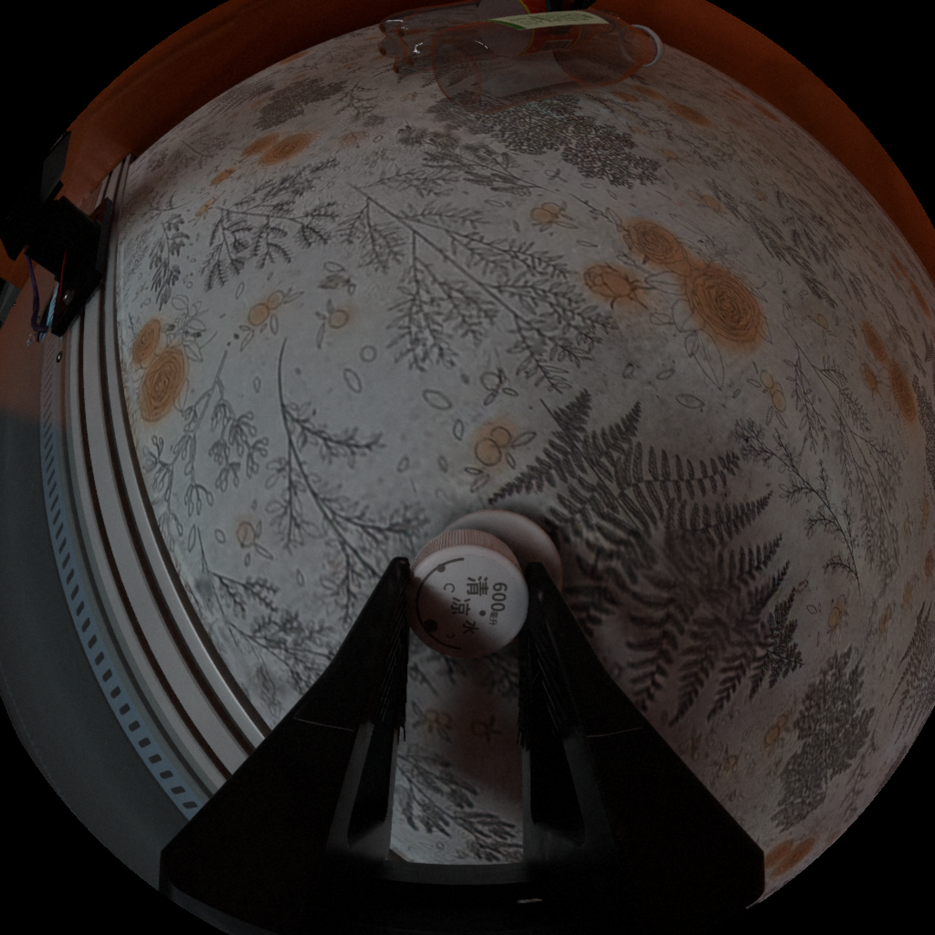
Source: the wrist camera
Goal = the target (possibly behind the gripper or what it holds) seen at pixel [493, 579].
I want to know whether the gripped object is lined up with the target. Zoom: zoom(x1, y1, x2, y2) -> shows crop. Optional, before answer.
zoom(290, 400, 660, 770)
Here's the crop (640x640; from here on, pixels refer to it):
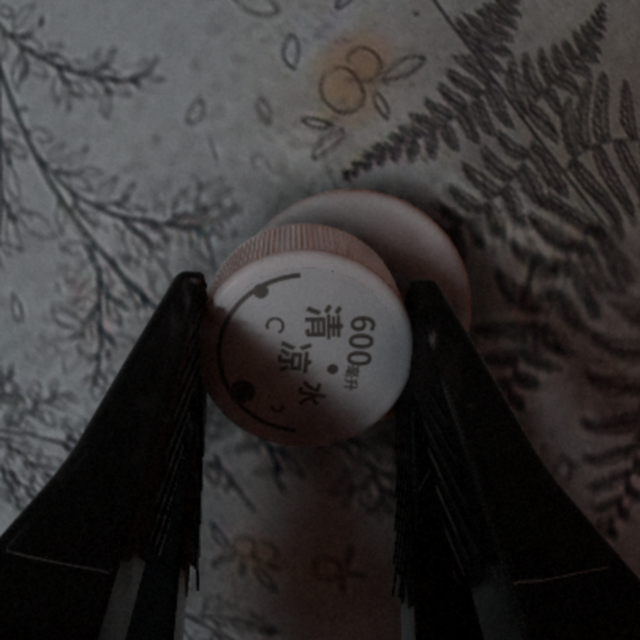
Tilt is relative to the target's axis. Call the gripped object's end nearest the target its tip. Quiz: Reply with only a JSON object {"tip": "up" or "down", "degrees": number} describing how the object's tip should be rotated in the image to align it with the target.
{"tip": "down", "degrees": 10}
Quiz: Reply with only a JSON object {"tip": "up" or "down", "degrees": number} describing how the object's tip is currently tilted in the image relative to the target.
{"tip": "up", "degrees": 10}
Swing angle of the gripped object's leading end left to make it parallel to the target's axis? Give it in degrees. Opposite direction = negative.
-5
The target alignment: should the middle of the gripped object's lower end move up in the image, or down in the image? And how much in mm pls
Up, 0.3 mm
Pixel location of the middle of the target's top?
(351, 311)
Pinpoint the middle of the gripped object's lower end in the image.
(303, 317)
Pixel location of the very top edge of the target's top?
(351, 189)
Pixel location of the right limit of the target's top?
(473, 308)
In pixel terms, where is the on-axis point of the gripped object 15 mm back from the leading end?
(305, 356)
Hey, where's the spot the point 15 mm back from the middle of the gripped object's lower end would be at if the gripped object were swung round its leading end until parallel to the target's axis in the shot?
(295, 336)
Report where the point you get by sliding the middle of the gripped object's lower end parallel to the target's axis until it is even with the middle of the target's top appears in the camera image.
(305, 313)
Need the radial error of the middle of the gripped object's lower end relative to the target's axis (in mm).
7.2 mm
